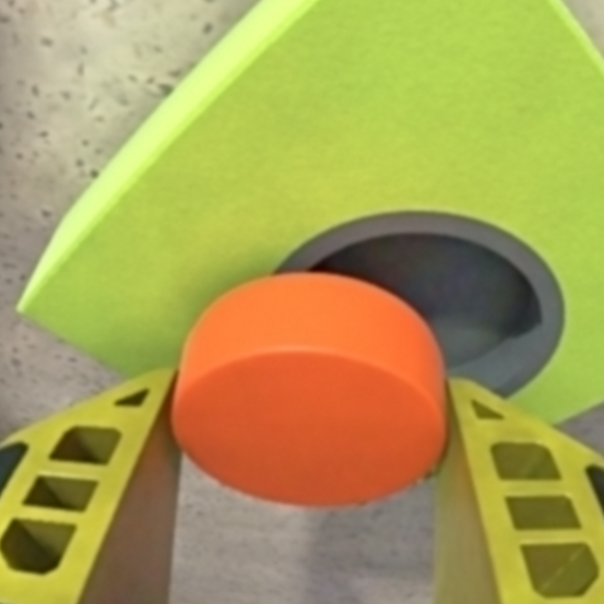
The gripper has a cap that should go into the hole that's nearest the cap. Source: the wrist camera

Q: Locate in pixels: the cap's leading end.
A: (313, 367)
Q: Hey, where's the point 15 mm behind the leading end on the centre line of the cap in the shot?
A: (308, 428)
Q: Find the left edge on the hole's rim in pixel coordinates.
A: (280, 331)
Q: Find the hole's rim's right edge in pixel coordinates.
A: (539, 338)
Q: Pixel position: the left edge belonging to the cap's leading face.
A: (191, 363)
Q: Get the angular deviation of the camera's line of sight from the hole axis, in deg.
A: 47.9°
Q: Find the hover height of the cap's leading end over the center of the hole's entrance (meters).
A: 0.0048 m
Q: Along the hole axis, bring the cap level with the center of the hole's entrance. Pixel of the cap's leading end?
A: (315, 348)
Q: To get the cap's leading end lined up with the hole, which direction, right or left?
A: right
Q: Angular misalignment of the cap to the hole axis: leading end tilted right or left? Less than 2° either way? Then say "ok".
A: ok
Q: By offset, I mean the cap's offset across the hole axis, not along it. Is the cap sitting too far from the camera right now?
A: Yes
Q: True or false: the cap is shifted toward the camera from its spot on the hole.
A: False
